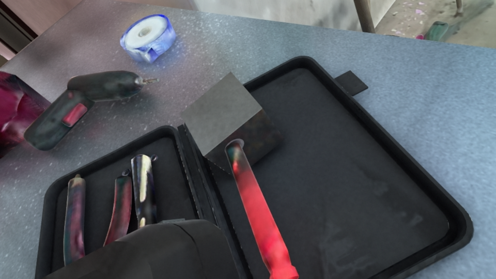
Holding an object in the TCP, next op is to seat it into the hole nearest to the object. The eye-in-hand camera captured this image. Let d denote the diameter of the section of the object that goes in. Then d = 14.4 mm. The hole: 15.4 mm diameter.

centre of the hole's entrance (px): [234, 146]
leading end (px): [232, 148]
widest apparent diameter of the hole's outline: 18 px
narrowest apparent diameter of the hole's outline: 11 px
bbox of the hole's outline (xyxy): [226, 140, 242, 153]
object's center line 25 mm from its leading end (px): [243, 174]
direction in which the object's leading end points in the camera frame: [-0.33, -0.73, 0.60]
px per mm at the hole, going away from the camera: 0.7
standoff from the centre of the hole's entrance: 1.35 cm
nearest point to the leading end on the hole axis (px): [241, 157]
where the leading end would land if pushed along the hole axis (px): [225, 137]
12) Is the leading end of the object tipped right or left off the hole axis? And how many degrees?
9.3° right
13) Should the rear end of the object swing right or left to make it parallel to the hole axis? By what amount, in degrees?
9.3° right
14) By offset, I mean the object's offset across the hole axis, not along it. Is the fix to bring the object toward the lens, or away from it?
Away from the lens, 17.7 mm.
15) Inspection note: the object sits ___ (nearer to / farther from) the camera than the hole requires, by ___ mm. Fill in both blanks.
Nearer to, 17.7 mm
